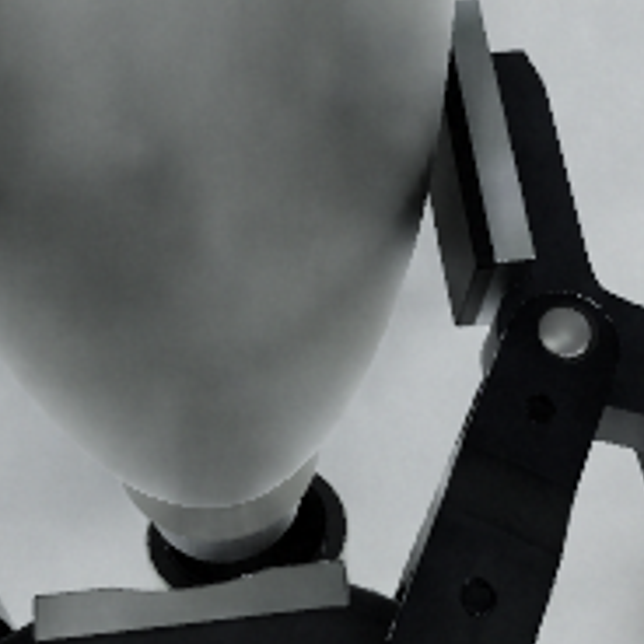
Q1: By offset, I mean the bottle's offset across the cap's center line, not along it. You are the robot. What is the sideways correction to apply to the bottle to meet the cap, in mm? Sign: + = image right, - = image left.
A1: +3.7 mm

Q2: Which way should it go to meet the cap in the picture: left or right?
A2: Right

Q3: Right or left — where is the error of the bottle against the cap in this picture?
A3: Left

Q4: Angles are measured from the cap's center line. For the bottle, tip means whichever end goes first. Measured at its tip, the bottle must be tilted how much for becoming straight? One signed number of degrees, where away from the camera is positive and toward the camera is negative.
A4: -20°

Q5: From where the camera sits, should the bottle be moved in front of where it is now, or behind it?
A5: in front

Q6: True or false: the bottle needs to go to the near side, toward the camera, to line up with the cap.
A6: True

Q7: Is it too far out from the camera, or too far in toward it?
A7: Too far out from the camera, 2.2 mm.
